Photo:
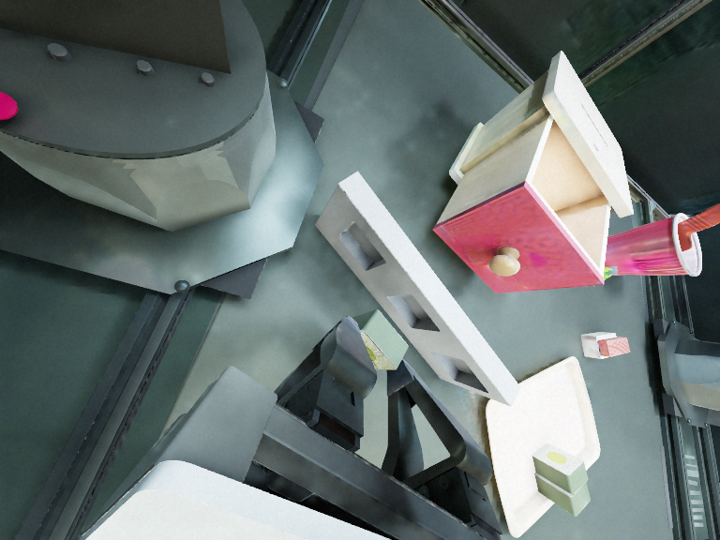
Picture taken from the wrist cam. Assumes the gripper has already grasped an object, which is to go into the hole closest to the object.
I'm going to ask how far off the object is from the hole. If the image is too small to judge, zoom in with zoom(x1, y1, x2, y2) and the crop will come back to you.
zoom(340, 240, 480, 380)
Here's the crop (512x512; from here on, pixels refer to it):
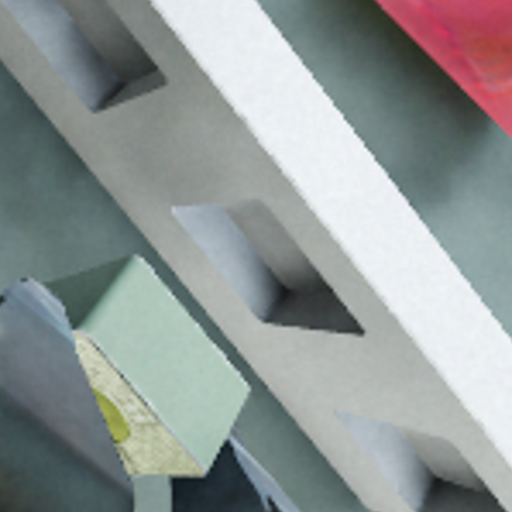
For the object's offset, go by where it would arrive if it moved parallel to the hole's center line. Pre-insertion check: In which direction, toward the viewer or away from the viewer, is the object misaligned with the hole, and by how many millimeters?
Toward the viewer, 8.9 mm
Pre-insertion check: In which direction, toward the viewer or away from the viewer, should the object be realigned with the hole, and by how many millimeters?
Away from the viewer, 8.9 mm
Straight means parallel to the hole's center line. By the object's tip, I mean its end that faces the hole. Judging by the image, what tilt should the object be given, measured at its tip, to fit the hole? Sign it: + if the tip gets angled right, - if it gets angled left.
7°
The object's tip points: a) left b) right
a
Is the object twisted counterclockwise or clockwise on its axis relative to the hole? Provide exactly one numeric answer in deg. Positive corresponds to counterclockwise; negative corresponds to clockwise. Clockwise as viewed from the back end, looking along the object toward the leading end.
1
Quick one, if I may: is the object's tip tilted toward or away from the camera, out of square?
Away
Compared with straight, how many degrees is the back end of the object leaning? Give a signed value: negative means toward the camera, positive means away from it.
-14°
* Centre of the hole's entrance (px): [261, 267]
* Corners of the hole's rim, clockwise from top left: [167, 208], [261, 198], [370, 337], [260, 323]
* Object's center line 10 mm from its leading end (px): [116, 368]
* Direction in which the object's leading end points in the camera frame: [0.55, -0.55, 0.63]
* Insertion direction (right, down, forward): [0.68, -0.62, 0.40]
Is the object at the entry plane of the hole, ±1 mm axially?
No
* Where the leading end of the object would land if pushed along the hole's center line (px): [235, 224]
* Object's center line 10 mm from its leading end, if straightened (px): [109, 368]
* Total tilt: 15 degrees
